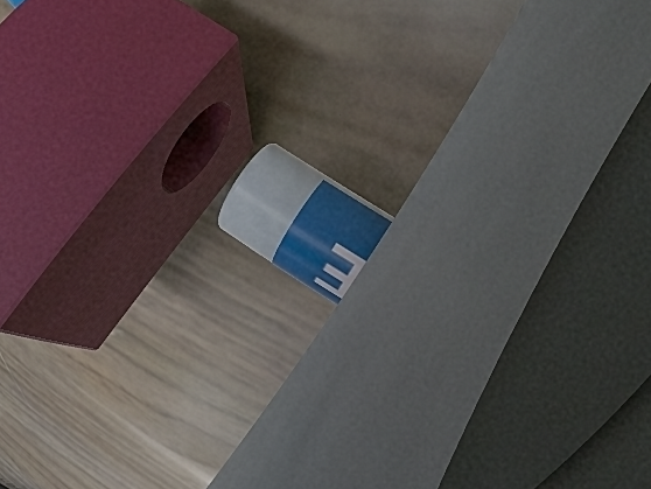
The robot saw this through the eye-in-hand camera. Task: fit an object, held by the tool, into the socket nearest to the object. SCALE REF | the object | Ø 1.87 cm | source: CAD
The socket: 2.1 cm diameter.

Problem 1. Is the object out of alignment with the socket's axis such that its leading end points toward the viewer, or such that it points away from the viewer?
toward
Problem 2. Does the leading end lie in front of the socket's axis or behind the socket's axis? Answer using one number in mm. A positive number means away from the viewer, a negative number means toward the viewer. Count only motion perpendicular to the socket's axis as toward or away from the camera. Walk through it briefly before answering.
Leading end at [246, 184], socket at [197, 148]
Gap along the axis ≈ 12.5 mm
Pushed straight in, it lands at [193, 148]
Its miss has a component of 2.8 px toward the viewer
Scale that way ≈ 1.83 px/mm
Offset = 2.8 / 1.83 = 1.5 mm
Final answer: -1.5
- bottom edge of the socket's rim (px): [166, 193]
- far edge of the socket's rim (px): [211, 158]
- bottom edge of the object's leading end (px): [218, 226]
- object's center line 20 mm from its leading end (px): [338, 244]
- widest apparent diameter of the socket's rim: 108 px
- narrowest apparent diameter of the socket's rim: 38 px
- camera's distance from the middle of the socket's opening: 11.1 cm
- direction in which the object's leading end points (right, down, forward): [-0.85, -0.51, 0.17]
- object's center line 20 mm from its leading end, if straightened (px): [337, 245]
